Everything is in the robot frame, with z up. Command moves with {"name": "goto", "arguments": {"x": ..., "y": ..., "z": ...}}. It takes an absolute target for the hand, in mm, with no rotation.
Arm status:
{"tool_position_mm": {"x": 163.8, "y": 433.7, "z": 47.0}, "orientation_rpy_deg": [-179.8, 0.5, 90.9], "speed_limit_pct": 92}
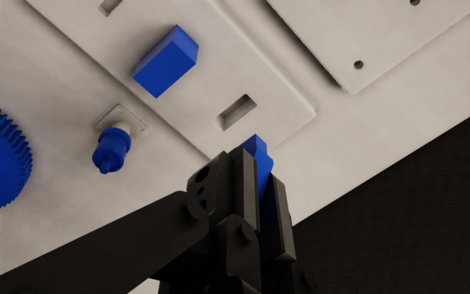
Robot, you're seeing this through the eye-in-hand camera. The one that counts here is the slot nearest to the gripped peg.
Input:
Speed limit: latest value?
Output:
92%

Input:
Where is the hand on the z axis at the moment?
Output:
47.0 mm
